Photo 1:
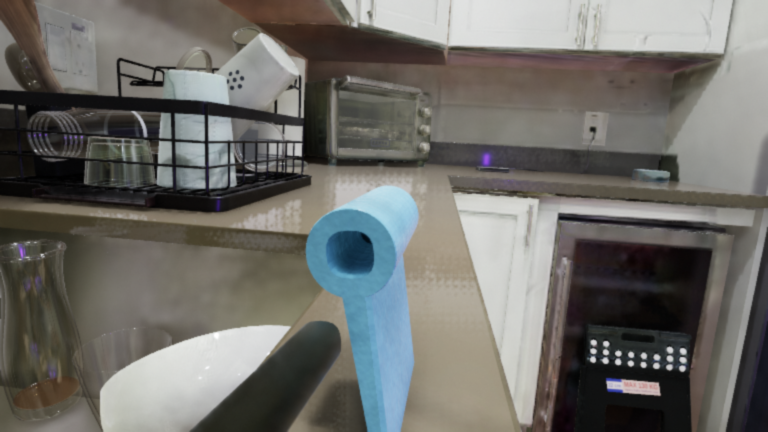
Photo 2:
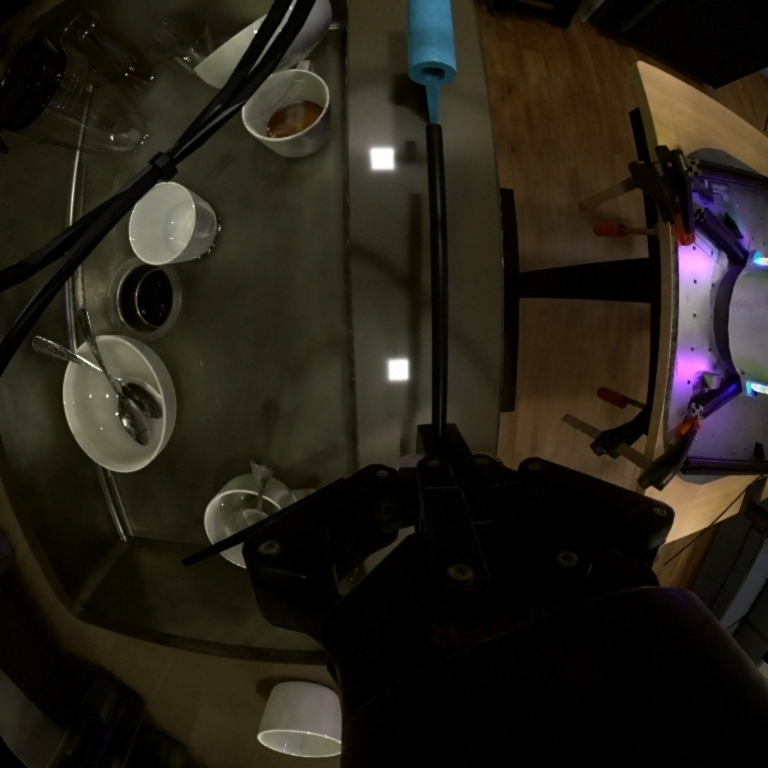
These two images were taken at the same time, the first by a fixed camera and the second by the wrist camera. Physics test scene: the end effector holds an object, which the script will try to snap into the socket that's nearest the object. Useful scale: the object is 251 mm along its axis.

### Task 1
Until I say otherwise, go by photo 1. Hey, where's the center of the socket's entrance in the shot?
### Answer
[349, 254]
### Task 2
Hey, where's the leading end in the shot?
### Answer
[322, 339]
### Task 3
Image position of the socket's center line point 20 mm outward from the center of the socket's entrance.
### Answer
[325, 279]
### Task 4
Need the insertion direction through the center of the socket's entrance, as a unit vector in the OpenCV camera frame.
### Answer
[0.16, -0.16, 0.97]
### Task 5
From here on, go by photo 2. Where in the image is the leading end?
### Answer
[433, 126]
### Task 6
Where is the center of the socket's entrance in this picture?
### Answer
[432, 74]
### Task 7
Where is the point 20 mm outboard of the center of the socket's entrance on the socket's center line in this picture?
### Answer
[433, 106]
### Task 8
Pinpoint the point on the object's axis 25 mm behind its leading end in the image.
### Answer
[436, 169]
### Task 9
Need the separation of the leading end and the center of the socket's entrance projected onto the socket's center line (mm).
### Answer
26
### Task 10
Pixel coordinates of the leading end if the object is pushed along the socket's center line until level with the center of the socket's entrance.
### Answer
[432, 84]
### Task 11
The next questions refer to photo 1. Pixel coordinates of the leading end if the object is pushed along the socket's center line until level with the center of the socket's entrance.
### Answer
[354, 293]
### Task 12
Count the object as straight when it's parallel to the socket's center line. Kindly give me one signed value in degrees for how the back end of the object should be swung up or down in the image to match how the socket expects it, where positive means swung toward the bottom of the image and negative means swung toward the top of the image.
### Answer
+6°
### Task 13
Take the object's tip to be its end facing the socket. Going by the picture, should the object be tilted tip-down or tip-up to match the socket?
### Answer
tip-up
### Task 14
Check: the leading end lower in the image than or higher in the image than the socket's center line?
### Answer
lower
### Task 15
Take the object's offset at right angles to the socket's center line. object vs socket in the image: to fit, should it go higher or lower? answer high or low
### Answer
high
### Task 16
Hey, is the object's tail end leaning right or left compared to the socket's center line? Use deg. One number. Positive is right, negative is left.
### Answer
1
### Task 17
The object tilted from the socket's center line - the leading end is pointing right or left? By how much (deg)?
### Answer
1° left
